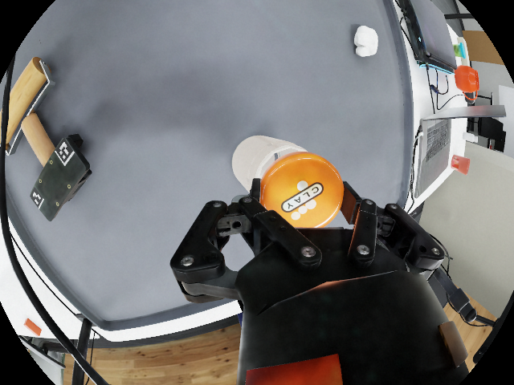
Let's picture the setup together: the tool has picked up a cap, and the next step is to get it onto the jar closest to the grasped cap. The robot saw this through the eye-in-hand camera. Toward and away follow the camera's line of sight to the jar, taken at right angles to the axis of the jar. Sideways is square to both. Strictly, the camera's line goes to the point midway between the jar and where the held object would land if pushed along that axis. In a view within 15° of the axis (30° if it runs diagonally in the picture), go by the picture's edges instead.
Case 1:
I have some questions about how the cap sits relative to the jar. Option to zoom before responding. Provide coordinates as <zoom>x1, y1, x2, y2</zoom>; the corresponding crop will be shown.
<zoom>230, 110, 370, 250</zoom>
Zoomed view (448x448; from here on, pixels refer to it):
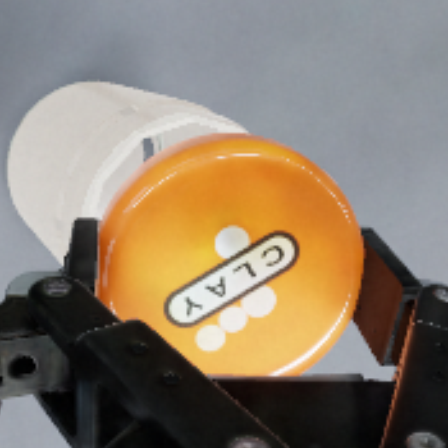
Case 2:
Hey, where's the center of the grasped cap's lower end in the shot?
(226, 263)
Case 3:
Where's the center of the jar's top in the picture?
(187, 226)
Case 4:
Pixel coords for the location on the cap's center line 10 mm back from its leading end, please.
(232, 277)
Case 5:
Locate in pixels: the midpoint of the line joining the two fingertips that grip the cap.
(223, 240)
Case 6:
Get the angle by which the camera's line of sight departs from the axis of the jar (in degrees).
35
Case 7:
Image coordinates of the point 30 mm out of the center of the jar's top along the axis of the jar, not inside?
(244, 262)
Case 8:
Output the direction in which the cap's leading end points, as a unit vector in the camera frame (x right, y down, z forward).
[0.04, -0.36, 0.93]
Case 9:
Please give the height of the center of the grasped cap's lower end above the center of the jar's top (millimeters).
18.9
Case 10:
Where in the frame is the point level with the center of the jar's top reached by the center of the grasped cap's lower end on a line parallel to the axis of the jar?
(192, 241)
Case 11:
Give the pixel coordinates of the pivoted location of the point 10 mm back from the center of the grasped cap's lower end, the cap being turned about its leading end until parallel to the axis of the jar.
(246, 277)
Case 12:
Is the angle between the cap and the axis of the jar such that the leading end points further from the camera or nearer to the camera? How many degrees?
19° further
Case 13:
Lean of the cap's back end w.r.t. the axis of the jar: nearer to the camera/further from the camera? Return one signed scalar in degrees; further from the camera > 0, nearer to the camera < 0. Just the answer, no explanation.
-19
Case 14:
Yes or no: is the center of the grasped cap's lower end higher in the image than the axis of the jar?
No
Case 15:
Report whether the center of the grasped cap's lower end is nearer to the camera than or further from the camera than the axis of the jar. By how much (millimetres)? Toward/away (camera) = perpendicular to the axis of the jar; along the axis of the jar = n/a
4.4 mm further
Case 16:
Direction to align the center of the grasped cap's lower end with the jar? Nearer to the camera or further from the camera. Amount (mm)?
4.4 mm nearer
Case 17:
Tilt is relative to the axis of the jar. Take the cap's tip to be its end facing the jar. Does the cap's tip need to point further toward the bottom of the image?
Yes
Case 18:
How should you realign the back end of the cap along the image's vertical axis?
Tilt it up
